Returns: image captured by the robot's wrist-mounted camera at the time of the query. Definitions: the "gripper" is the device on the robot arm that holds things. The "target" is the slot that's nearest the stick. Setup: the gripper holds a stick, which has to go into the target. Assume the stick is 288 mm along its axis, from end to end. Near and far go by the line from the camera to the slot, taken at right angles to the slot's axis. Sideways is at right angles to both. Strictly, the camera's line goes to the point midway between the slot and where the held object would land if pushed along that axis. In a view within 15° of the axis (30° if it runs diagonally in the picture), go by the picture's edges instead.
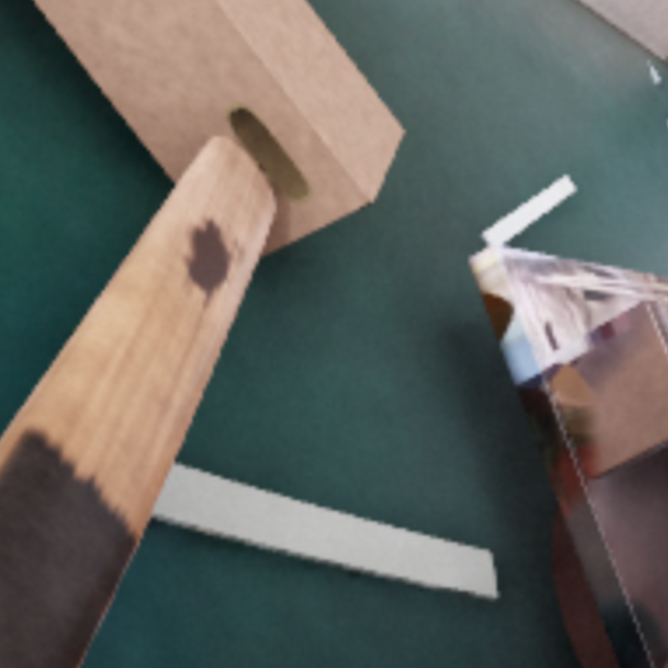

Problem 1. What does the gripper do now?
Swing the stick's rear end 2 degrees to the left and 3 degrees further from the camera, pivoting on its leading end. Move the stick 2.6 mm to the right and 2.1 mm nearer to the camera. Then push it straight in.

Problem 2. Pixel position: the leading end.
(249, 162)

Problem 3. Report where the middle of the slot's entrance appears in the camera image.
(269, 154)

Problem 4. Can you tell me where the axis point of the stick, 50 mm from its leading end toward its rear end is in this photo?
(181, 289)

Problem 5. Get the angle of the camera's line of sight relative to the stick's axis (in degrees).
33 degrees

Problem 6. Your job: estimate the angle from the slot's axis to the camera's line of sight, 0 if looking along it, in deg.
35 degrees

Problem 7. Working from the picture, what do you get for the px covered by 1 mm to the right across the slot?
4.6

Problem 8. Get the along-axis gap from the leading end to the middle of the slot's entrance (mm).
3.6 mm

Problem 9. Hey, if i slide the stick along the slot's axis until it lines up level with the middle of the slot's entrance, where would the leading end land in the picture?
(254, 154)
